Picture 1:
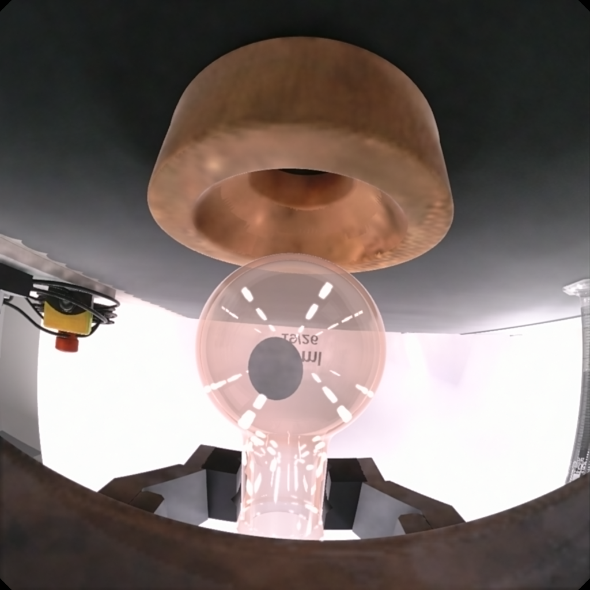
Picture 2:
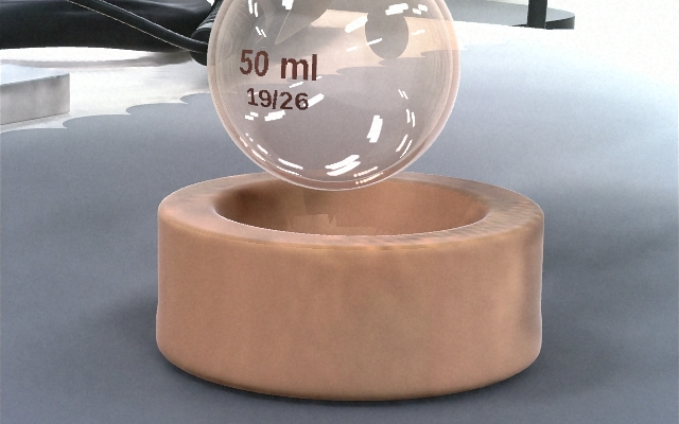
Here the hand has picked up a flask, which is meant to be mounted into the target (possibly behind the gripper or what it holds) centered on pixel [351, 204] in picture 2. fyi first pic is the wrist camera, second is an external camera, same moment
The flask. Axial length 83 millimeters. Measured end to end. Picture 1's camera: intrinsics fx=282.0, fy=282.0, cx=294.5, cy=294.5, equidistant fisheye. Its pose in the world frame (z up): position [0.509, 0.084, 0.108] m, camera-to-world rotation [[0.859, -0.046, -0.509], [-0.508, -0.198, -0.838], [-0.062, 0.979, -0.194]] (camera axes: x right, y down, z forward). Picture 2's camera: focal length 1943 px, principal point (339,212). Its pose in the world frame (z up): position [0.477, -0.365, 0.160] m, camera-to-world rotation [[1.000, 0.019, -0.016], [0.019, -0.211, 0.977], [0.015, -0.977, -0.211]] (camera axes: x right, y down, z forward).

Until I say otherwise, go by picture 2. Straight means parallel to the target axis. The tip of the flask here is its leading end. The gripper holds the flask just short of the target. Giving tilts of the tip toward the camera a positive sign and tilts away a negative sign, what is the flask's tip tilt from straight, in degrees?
-2°
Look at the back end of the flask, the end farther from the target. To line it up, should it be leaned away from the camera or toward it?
Away
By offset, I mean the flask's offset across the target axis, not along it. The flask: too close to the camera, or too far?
Too close
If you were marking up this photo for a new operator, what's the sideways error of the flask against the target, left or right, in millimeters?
Left, 3.6 mm
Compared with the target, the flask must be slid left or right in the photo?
Right
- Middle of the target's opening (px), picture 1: (298,234)
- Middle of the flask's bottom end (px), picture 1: (295,257)
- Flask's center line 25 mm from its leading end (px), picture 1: (290,348)
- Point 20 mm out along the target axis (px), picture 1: (293,309)
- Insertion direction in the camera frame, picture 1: [0.06, -0.98, 0.19]
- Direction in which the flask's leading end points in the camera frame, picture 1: [0.05, -0.99, 0.16]
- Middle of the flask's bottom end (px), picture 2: (333,187)
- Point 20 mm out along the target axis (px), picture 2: (352,107)
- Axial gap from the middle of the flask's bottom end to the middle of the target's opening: 0.0045 m
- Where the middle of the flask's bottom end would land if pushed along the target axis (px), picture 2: (333,209)
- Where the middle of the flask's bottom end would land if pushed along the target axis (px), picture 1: (296,242)
